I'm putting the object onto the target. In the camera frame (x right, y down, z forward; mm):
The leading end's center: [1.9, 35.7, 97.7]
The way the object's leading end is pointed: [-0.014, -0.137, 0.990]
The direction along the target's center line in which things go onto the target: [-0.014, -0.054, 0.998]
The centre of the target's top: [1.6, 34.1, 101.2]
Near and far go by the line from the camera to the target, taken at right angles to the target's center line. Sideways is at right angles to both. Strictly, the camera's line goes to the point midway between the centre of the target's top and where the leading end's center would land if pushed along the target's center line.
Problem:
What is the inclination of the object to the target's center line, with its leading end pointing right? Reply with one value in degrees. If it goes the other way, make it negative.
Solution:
0
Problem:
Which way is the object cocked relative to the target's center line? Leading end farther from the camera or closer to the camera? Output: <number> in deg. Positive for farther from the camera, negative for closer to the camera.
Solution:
-5
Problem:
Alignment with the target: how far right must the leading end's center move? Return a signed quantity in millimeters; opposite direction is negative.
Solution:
-0.1
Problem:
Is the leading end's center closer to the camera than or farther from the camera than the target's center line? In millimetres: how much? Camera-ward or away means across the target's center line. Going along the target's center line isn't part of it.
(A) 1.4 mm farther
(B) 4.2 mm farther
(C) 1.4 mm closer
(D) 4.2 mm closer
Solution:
A
